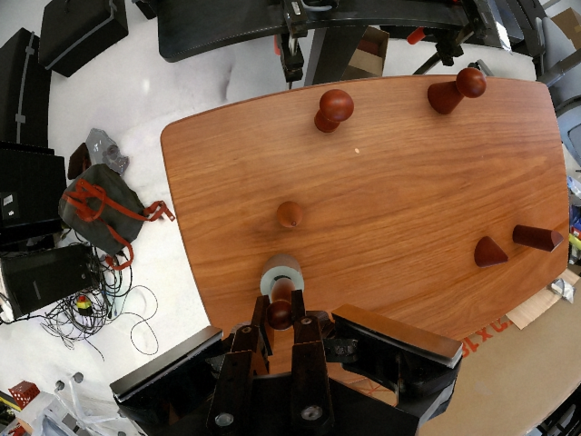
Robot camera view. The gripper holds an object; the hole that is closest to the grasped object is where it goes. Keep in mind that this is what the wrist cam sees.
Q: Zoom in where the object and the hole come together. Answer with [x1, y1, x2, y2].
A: [240, 240, 340, 340]
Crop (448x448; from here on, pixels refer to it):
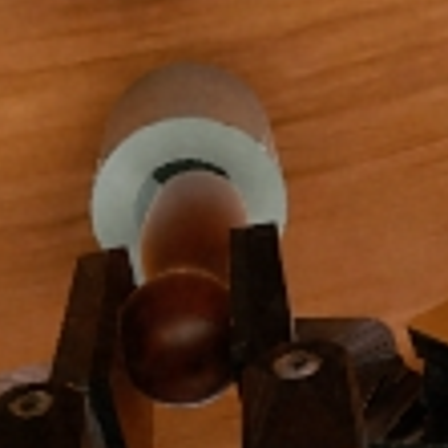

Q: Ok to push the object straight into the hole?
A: Not yet. Tilt the object's tail end 2° to the right and 6° further from the camera, pivoting on its leading end. Move the object 1.7 mm to the left. Then push it straight in.

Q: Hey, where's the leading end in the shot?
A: [198, 216]

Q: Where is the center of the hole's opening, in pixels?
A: [189, 211]

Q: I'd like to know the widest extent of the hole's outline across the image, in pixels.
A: 110

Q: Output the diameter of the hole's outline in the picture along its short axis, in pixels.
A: 102

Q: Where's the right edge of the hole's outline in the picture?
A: [244, 209]

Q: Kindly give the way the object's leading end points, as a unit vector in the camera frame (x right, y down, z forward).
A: [0.01, 0.01, 1.00]

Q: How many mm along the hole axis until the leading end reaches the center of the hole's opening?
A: 2.7 mm

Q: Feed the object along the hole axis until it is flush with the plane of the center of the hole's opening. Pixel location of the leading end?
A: [198, 210]
